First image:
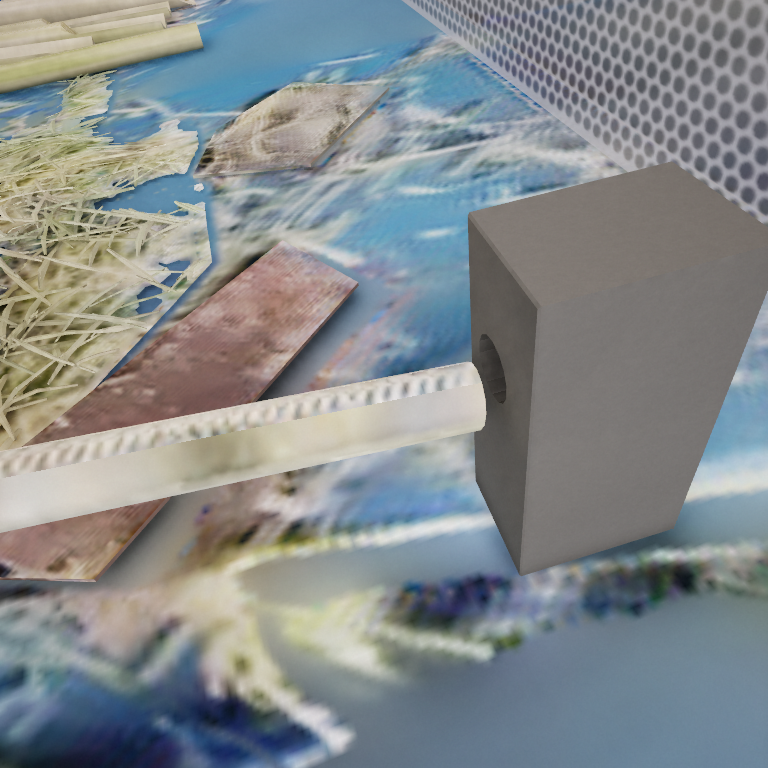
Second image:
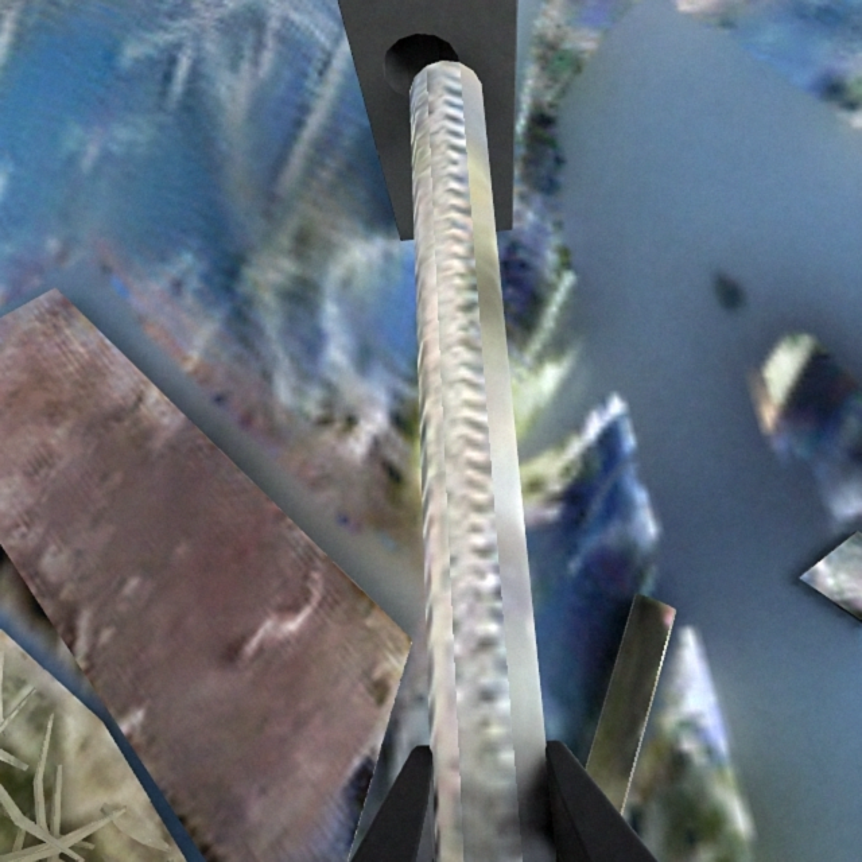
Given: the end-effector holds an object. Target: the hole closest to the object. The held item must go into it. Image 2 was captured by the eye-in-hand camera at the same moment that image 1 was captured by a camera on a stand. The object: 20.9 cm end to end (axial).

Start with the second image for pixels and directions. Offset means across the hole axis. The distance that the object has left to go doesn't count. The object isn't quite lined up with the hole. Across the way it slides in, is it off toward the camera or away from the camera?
away
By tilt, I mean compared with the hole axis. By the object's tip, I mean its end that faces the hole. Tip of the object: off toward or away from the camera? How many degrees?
Away, 6°
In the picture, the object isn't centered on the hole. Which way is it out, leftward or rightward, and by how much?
Rightward, 6 mm
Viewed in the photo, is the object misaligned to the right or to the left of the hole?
Right
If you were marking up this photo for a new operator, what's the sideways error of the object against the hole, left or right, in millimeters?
Right, 6 mm
